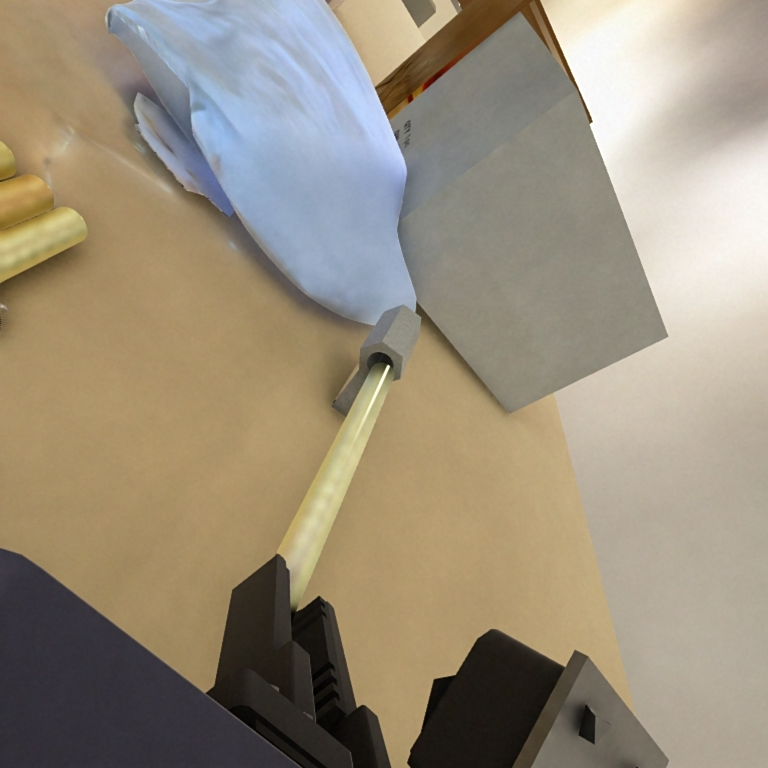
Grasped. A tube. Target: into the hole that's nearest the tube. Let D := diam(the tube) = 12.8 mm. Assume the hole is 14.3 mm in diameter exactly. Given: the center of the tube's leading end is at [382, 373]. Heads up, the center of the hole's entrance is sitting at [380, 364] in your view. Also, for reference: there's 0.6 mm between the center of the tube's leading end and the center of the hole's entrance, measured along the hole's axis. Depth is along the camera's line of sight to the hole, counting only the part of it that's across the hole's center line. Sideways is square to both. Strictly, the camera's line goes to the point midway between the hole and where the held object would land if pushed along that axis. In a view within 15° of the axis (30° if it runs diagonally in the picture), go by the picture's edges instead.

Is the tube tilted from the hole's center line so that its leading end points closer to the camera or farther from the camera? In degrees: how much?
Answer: farther, 1°

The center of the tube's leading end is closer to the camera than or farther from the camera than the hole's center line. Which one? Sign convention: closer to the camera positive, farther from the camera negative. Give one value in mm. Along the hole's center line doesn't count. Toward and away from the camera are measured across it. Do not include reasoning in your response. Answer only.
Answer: -4.0

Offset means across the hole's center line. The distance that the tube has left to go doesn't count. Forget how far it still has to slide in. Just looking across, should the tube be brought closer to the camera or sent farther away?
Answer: closer

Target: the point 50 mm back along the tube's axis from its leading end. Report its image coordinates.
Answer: [357, 427]

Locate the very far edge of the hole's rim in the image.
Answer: [374, 374]

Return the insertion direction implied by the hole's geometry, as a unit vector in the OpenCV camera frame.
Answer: [0.24, -0.49, 0.84]

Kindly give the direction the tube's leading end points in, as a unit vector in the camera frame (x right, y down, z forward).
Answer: [0.22, -0.49, 0.85]

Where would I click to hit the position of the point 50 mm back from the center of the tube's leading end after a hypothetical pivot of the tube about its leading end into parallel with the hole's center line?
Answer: [354, 427]

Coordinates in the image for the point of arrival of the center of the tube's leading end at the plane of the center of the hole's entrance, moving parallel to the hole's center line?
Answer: [382, 373]
